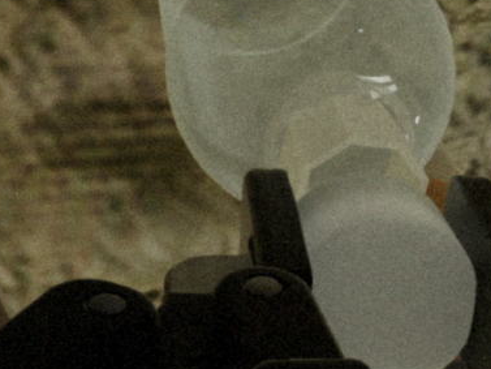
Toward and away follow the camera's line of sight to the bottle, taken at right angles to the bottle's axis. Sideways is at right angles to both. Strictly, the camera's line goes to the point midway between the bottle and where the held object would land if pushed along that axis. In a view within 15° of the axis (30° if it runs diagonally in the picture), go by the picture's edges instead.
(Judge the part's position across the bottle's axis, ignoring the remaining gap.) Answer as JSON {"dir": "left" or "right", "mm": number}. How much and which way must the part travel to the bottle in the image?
{"dir": "right", "mm": 3.7}
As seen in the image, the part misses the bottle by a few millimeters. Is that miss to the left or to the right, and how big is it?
To the left, 3.7 mm
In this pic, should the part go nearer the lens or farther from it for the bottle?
Nearer
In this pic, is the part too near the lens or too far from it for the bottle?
Too far
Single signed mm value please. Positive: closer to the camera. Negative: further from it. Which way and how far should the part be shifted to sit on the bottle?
2.4
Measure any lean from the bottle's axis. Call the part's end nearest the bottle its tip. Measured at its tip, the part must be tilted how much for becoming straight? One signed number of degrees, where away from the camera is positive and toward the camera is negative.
-12°
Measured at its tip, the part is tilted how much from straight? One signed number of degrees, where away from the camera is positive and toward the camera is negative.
+12°
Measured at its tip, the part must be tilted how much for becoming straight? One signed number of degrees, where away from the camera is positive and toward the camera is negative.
-12°
